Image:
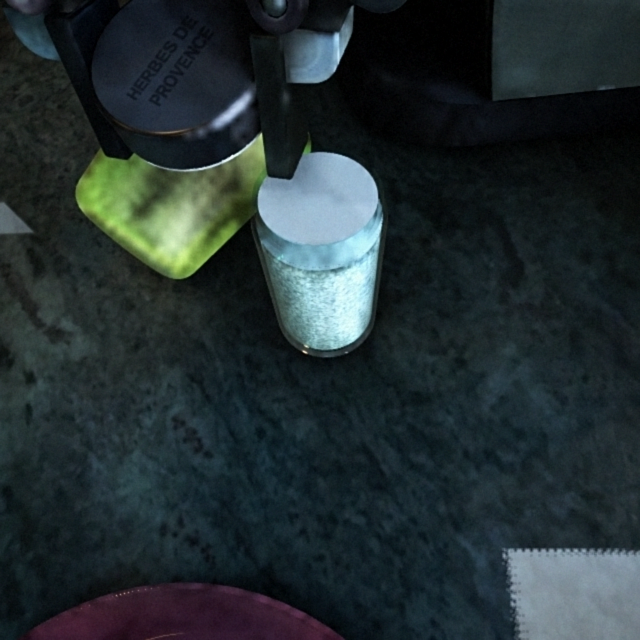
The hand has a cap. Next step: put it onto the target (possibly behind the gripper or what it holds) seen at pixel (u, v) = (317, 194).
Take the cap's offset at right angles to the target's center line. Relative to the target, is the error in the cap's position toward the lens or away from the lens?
Away from the lens
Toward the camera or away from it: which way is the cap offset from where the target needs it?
Away
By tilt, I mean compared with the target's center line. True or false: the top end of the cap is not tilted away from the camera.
True
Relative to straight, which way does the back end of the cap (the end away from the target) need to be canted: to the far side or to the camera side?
Far side
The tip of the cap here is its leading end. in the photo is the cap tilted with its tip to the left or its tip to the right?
right
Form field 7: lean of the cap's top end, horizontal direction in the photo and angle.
Left, 5°
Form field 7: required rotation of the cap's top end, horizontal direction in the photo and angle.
Right, 5°
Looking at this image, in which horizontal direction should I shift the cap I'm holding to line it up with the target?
To the right.
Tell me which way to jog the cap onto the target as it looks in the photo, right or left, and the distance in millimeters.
Right, 27 millimeters
